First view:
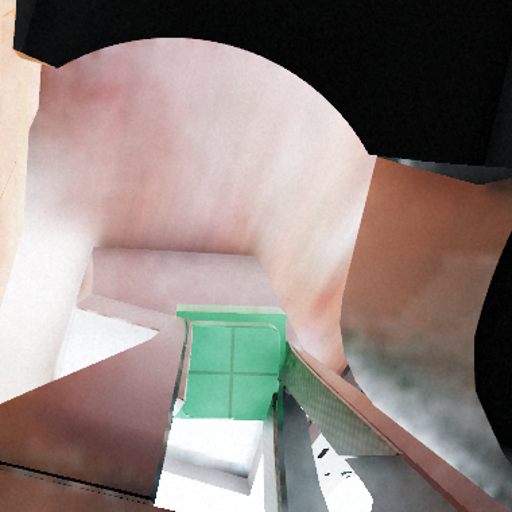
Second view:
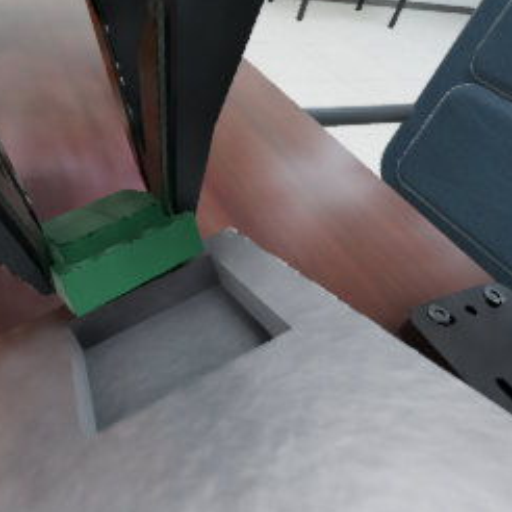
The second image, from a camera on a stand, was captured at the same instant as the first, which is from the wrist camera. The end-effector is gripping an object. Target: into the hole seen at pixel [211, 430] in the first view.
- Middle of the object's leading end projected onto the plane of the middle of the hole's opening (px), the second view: [124, 276]
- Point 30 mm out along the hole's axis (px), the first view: [210, 497]
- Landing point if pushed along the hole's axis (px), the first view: [225, 351]

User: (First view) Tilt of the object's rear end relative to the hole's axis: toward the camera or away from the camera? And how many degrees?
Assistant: Toward, 1.0 degrees
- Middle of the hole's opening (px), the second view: [161, 324]
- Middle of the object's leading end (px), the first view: [226, 355]

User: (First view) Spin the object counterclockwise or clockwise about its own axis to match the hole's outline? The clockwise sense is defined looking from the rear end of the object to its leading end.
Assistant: Clockwise
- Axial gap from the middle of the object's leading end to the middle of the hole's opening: 4 mm
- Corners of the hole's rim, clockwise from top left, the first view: [171, 364], [280, 394], [249, 496], [144, 465]
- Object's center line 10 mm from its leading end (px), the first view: [229, 367]
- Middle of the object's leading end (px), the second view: [118, 264]
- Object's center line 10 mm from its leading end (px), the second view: [104, 227]
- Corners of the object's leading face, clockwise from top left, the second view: [43, 277], [146, 228], [205, 250], [77, 318]

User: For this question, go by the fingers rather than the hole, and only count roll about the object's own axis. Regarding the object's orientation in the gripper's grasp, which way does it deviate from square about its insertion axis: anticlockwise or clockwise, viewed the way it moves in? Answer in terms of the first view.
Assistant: Anticlockwise

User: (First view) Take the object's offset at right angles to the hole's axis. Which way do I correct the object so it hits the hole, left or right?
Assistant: left

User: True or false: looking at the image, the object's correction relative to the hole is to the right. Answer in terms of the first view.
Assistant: False

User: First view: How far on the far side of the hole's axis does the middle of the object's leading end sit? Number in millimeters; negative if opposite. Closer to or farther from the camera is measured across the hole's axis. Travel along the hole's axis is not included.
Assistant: -26

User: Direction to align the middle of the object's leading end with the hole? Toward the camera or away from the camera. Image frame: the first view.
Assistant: Away

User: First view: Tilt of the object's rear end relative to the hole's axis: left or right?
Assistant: Right

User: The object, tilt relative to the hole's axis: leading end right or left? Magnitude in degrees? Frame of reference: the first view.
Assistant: Left, 4.0 degrees
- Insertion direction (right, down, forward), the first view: [0.06, -0.08, 0.99]
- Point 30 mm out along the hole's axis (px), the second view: [96, 180]

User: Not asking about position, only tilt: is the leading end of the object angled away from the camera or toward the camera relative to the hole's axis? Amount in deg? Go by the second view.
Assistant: Toward, 2.2 degrees
